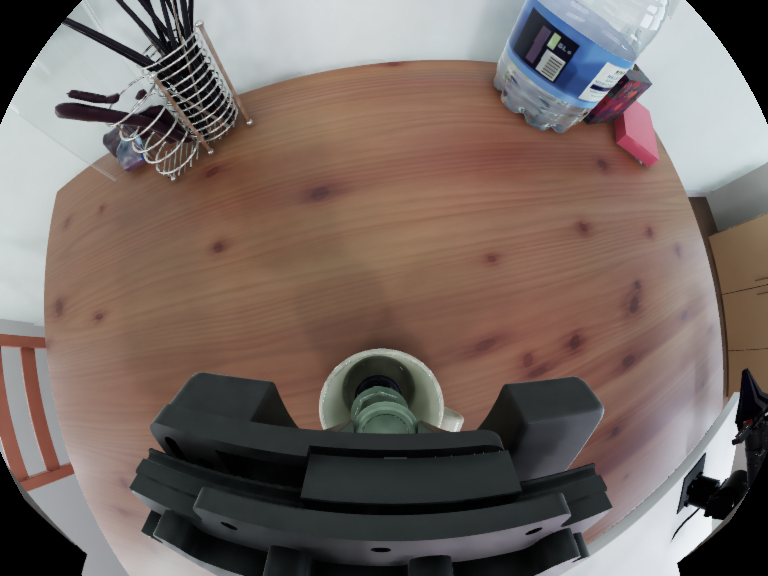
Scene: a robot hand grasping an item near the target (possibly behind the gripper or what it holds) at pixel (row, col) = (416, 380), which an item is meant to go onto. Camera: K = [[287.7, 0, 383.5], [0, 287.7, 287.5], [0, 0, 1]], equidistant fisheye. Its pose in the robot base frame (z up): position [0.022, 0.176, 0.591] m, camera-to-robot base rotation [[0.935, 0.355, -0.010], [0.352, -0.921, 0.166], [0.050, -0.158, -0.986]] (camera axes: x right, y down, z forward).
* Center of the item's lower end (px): [385, 431]
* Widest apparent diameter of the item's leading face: 65 px
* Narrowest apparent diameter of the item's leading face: 59 px
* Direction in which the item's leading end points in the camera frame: [0.00, 0.14, 0.99]
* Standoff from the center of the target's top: 15 mm
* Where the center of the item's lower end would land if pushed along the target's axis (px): [384, 423]
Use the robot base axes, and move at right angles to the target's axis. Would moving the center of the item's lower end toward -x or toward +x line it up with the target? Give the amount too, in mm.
4 mm -x
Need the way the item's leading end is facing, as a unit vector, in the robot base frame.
[0.04, 0.04, -1.00]
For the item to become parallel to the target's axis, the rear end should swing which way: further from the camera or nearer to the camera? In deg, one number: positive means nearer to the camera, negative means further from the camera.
1
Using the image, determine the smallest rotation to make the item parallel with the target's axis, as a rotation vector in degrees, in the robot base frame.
[-2, 2, 0]
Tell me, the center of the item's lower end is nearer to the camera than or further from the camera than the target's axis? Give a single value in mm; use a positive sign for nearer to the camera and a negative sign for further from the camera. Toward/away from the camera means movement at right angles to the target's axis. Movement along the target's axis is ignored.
-5
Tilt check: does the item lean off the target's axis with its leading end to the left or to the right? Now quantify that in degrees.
3° right
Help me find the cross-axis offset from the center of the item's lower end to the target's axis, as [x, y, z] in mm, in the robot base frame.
[-4.1, 3.7, 0.0]
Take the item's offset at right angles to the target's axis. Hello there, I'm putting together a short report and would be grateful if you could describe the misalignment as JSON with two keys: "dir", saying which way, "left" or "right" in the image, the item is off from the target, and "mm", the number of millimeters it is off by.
{"dir": "right", "mm": 2}
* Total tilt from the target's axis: 3°
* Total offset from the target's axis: 6 mm
